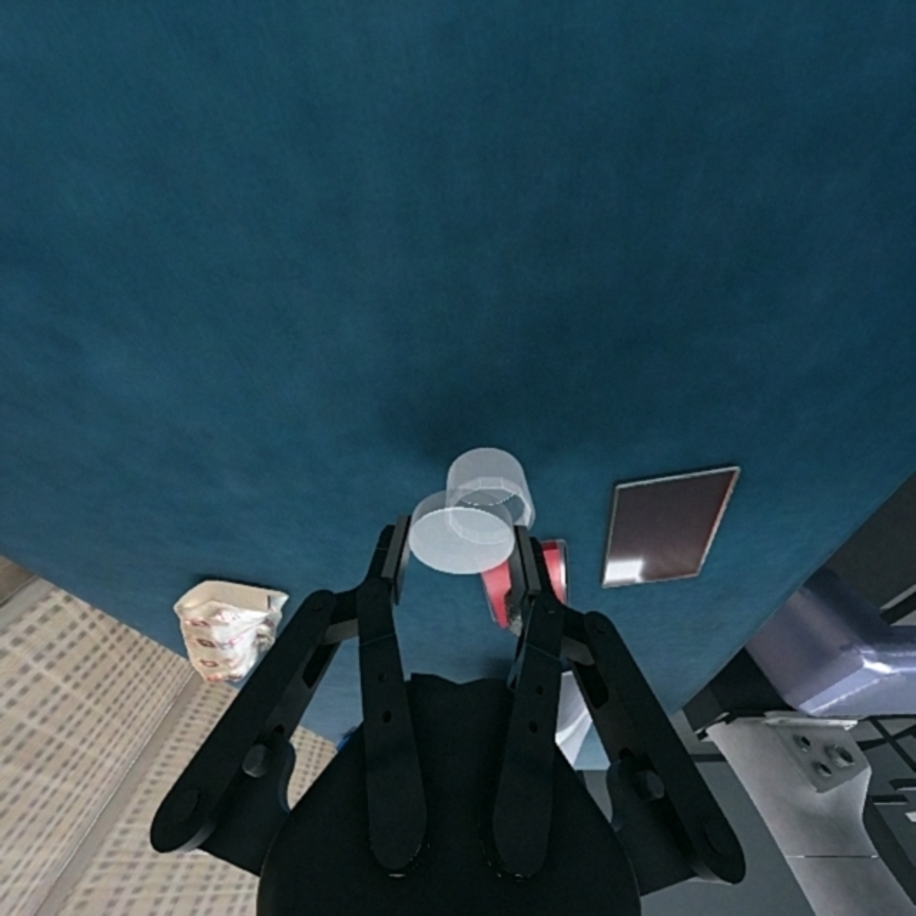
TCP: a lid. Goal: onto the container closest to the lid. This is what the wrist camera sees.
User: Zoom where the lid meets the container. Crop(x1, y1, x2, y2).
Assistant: crop(320, 390, 560, 630)
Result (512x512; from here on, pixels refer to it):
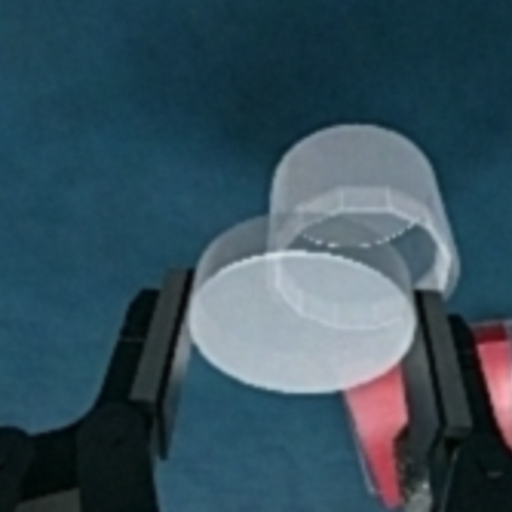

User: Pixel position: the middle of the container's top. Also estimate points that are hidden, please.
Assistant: (361,273)

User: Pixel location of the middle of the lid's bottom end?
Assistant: (302,290)

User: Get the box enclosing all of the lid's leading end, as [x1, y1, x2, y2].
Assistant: [195, 211, 410, 354]

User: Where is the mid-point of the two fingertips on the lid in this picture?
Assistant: (300,312)

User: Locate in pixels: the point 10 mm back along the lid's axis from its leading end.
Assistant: (301,323)

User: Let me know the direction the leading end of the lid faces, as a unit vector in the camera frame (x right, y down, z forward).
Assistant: [0.04, -0.59, 0.81]

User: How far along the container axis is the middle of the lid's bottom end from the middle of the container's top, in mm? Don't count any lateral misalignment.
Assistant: 9.4 mm

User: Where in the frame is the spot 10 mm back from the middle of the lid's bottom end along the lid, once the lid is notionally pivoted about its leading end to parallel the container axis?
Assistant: (302,322)

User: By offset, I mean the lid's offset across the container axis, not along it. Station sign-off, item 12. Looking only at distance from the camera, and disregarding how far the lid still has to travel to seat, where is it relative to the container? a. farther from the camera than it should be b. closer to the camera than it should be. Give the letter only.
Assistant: b

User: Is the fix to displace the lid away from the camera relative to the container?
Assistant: Yes

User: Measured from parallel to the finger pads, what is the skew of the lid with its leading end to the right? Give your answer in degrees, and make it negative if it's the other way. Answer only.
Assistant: 0
